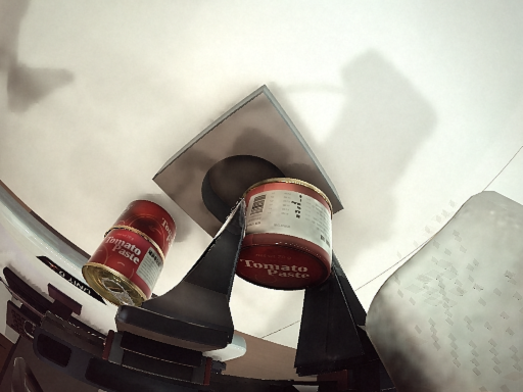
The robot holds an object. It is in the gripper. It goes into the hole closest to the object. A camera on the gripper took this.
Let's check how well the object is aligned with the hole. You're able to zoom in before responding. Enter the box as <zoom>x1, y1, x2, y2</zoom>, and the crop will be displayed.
<zoom>180, 100, 430, 350</zoom>
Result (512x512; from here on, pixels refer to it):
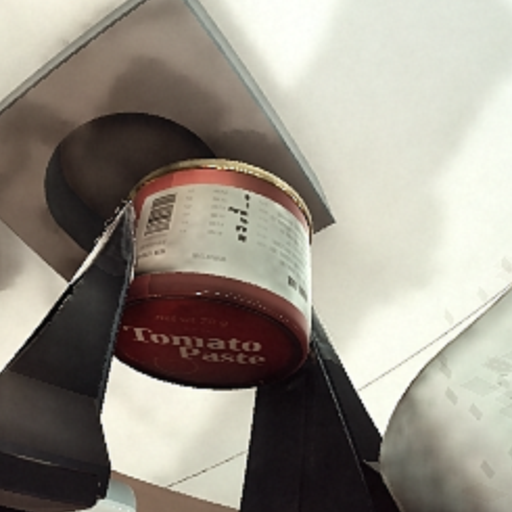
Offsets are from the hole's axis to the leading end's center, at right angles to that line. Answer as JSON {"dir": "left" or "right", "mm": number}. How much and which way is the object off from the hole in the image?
{"dir": "right", "mm": 24.5}
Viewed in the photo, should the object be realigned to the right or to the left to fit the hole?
Left
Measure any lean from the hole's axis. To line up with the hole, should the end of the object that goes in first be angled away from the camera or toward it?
away
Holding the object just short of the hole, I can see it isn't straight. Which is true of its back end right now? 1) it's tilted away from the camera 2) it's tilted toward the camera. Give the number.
1
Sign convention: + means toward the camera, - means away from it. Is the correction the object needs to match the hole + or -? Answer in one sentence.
The correction is +.
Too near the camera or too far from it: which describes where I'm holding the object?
Too far from it.
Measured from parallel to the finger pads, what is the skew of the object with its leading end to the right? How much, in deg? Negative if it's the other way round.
+3
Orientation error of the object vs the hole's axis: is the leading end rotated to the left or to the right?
Right
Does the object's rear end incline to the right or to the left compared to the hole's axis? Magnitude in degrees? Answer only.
Left, 8 deg
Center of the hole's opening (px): (134, 197)
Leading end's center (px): (217, 229)
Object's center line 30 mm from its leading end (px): (204, 319)
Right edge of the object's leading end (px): (309, 241)
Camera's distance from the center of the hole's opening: 14.6 cm
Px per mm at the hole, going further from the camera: 2.8
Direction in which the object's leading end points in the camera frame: [0.17, -0.71, 0.68]
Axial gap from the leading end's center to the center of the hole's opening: 9.8 mm
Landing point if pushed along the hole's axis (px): (215, 209)
